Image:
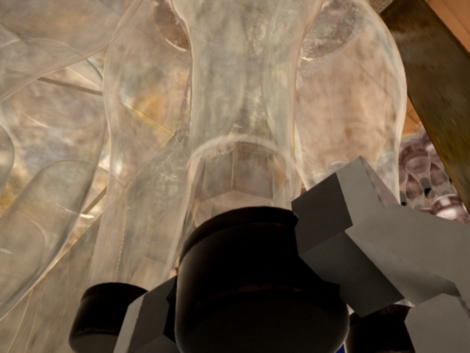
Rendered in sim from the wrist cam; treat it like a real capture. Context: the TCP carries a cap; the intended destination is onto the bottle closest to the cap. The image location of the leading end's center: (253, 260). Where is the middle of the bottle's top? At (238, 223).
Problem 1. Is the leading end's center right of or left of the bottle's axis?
Right
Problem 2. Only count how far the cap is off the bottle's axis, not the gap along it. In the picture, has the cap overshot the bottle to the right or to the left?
It has overshot to the right.
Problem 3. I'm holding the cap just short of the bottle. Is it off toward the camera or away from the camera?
It's off toward the camera.
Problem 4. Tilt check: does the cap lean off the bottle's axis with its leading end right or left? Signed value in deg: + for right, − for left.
-5.4
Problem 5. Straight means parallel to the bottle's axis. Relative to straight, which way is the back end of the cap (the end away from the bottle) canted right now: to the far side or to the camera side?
Camera side
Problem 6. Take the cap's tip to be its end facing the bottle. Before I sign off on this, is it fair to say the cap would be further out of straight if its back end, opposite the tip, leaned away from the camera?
No
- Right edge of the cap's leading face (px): (327, 256)
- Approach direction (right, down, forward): [0.04, -0.68, 0.73]
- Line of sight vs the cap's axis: 50.1°
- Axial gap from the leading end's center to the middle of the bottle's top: 12.0 mm
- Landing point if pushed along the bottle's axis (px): (254, 214)
